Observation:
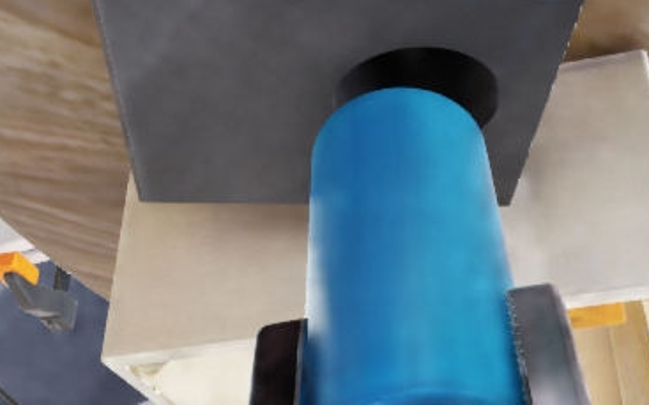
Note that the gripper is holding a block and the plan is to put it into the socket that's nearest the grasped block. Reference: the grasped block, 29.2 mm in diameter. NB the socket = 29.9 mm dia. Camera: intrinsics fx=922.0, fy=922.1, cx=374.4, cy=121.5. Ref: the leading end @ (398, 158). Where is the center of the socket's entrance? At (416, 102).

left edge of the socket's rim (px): (333, 108)
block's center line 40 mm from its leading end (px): (413, 341)
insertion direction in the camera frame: [-0.03, -0.80, 0.60]

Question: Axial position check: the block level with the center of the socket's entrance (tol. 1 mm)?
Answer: no
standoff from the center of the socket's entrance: 13.0 mm
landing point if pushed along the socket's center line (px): (395, 97)

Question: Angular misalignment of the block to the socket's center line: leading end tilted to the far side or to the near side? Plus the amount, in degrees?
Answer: far side, 18 degrees

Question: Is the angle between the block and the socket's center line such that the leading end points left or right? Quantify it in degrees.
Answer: left, 1 degree

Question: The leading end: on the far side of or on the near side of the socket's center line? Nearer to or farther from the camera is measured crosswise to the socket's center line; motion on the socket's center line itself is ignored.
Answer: near side

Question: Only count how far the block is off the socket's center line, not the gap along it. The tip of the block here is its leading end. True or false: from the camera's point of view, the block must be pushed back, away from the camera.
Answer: True

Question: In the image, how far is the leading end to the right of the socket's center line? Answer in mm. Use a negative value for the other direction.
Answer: -3.8
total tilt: 18 degrees
